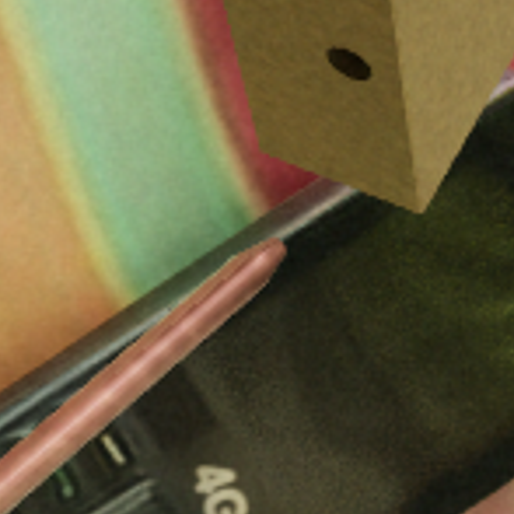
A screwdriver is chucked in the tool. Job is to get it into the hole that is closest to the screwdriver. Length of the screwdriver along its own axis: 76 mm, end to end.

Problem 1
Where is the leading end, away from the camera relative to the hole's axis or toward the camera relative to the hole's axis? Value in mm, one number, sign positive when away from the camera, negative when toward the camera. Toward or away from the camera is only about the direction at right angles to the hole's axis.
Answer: -1.7
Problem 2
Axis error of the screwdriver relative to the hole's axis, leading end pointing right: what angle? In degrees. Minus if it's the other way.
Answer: 17
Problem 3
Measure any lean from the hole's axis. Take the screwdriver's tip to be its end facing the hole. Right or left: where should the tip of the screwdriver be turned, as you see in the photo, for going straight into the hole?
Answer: left
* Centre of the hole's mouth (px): (349, 64)
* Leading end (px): (279, 245)
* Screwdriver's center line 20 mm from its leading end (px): (123, 380)
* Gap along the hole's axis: 20.5 mm
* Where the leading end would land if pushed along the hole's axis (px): (381, 73)
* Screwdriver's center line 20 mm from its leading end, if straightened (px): (173, 422)
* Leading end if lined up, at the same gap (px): (246, 233)
